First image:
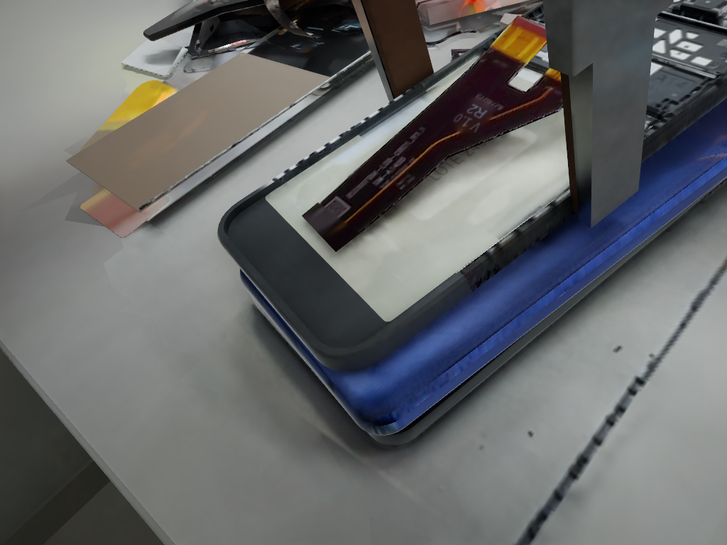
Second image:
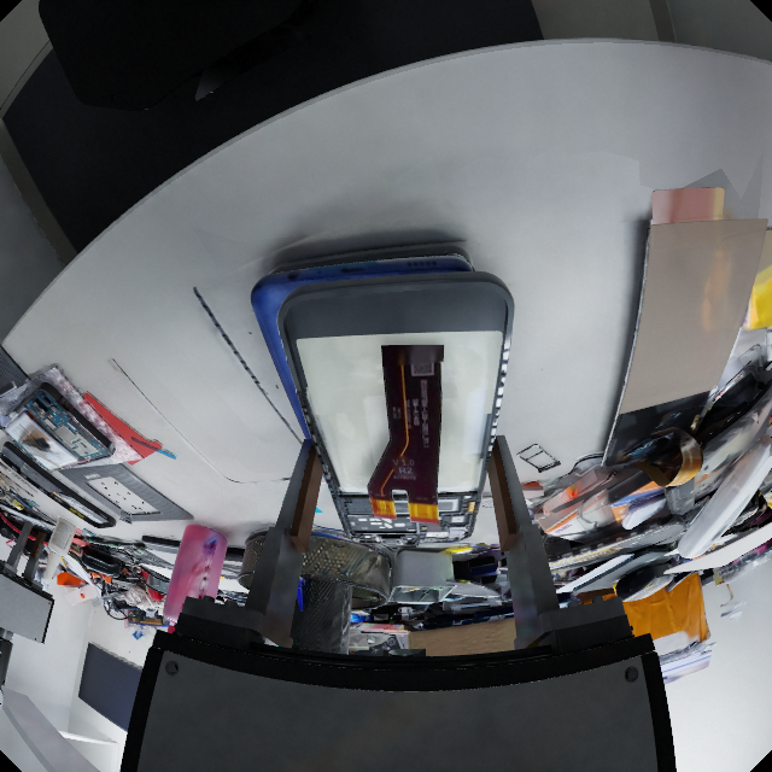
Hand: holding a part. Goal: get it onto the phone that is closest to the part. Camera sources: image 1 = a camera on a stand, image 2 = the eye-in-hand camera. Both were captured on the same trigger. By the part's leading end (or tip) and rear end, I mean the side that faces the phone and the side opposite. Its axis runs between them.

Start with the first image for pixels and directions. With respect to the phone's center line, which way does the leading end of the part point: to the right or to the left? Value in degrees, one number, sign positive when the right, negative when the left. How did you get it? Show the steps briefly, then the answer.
Leading end at (496, 143)
20 mm back along its center line: (488, 84)
If it were straight, that would be at (491, 81)
The difference has a component of 3.6 px to the left
At about 3.8 px/mm, that's 3.6 / 3.8 = 0.9 mm
Its rear end leans asin(0.9 / 20) = 3° that way, so its leading end points to the right
=> +3

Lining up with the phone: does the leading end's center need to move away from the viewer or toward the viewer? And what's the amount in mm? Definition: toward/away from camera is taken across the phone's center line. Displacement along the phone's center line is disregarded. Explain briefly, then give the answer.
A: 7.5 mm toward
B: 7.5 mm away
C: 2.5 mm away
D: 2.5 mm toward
The first image: leading end at (496, 143), phone at (517, 175)
The second image: leading end at (404, 451), phone at (383, 438)
Let g be the gap along the axis, d the offset away from the first image's camera, and s the offset to the right in the first image
s ≈ -5.3 mm
In the first image it looks 10.0 mm out along the axis: 0.79 g + 0.62 d + 0.01 s = 10.0
In the second image it looks 9.2 mm across the axis (right is positive): 0.83 d - 0.56 s = 9.2
Solving: g = 6.8 mm, d = 7.5 mm
=> A

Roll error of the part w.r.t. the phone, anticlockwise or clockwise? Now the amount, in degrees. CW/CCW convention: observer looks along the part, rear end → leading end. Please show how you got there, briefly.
Across its leading end, its midline runs from (268, 304) to (686, 9)
Matched to the phone, that would run from (271, 308) to (680, 7)
So it's rolled about 2° clockwise
=> clockwise, 2°

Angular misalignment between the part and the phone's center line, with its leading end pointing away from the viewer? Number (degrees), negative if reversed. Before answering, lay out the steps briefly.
If it were straight, the part would be seen about 55° from end-on
It's seen about 52° from end-on
Its rear end leans 55 - 52 = 3° toward the viewer, so its leading end points away from the viewer
=> +3

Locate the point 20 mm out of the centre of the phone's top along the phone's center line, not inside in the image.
(514, 116)

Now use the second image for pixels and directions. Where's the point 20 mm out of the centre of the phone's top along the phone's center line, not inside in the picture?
(382, 476)

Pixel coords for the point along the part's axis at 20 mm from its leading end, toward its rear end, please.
(403, 489)

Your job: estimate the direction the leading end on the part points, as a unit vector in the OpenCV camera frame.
[0.05, -0.65, 0.76]

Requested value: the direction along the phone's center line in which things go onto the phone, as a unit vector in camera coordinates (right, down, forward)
[0.02, -0.70, 0.71]

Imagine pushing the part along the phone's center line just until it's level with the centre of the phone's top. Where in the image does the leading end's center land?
(404, 438)

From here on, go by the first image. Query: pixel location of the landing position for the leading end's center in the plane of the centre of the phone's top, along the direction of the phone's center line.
(497, 162)

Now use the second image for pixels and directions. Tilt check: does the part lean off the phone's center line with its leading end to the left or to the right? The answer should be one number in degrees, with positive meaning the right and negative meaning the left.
+1
